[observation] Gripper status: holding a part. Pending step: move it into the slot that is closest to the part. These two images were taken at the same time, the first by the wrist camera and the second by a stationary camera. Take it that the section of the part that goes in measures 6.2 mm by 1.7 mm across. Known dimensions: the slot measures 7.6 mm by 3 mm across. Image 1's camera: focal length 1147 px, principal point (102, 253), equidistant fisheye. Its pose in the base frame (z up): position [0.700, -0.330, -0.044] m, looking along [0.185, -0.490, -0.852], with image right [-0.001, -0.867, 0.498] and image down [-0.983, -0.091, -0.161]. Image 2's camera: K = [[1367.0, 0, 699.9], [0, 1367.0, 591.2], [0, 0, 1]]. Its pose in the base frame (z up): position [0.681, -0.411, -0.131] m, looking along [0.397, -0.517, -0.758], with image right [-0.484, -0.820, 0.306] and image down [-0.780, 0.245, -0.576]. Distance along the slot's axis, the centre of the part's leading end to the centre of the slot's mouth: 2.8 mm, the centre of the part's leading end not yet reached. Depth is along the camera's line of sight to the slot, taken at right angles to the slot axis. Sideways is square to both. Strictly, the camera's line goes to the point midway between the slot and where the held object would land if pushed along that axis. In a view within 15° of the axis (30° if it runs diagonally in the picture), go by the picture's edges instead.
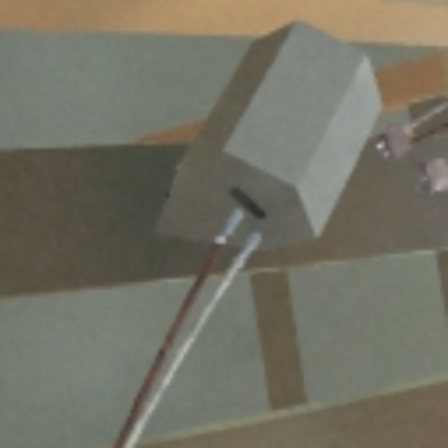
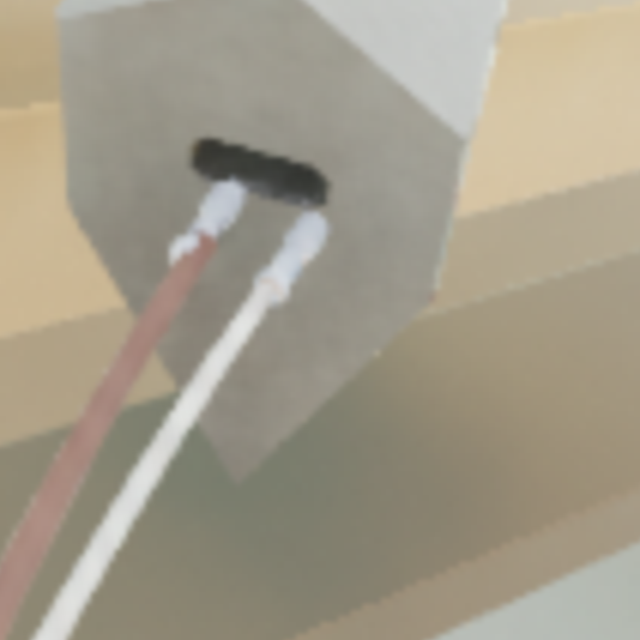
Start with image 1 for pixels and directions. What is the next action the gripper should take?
Swing the part's tail end 7.5° further from the camera, pivoting on its leading end. Move the part 1.6 mm to the left. Then slide it straight in.
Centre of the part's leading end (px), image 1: (248, 222)
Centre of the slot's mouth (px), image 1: (247, 203)
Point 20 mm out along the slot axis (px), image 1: (191, 304)
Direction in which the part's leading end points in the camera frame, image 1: [0.46, -0.71, 0.54]
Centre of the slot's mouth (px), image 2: (260, 174)
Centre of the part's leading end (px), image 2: (275, 204)
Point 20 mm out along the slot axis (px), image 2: (158, 429)
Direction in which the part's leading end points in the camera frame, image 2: [0.07, -0.70, 0.71]
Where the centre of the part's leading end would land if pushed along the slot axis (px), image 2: (287, 173)
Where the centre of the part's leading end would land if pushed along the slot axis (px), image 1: (255, 208)
